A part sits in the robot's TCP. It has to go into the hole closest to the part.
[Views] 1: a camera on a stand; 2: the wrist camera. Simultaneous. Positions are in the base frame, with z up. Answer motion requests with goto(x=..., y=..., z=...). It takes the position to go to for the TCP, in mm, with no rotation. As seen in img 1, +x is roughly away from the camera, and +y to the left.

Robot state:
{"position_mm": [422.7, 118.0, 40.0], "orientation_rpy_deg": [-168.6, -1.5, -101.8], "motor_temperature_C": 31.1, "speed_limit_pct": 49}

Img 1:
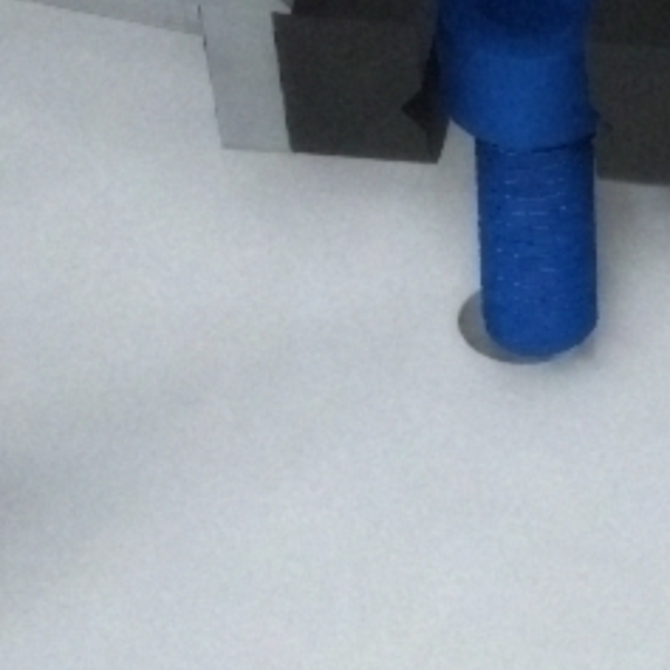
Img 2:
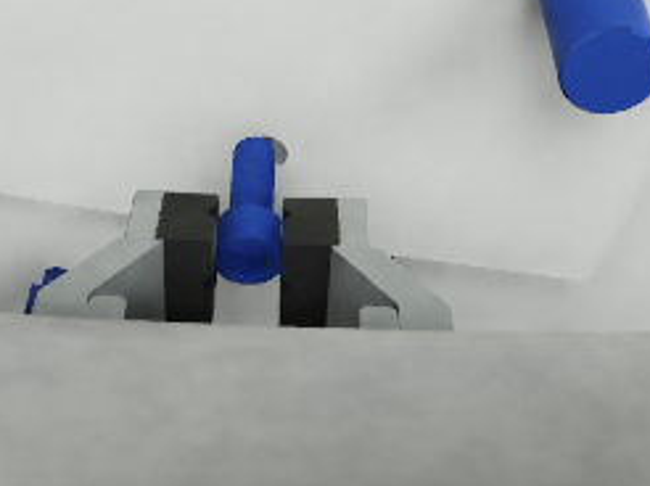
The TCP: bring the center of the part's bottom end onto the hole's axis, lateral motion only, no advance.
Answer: goto(x=425.8, y=119.0, z=40.0)
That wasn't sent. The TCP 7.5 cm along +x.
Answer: goto(x=497.7, y=118.0, z=40.0)
